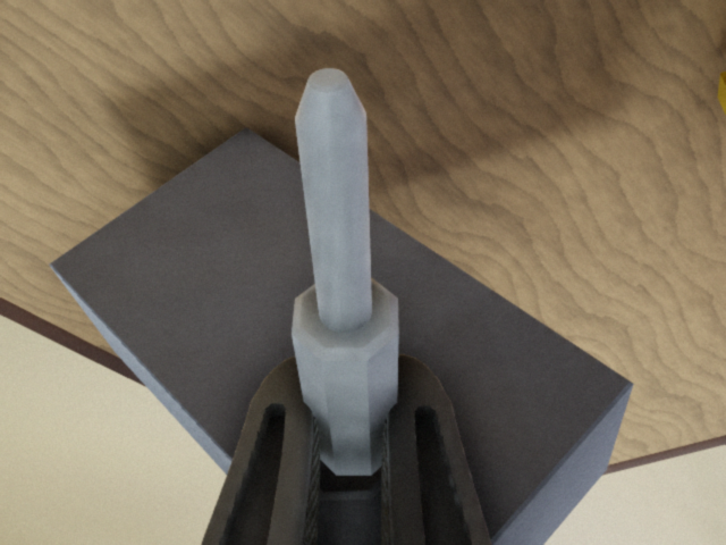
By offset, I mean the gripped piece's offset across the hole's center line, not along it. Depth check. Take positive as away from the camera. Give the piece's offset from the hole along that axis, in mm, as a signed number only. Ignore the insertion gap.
-3.2

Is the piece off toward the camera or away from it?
toward

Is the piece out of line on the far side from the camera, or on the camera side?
On the camera side, 3.2 mm.

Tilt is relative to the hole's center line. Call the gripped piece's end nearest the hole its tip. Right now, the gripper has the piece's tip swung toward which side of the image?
Left

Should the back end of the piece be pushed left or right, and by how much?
Left, 6.2°

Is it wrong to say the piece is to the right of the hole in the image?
No

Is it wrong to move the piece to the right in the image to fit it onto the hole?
Yes
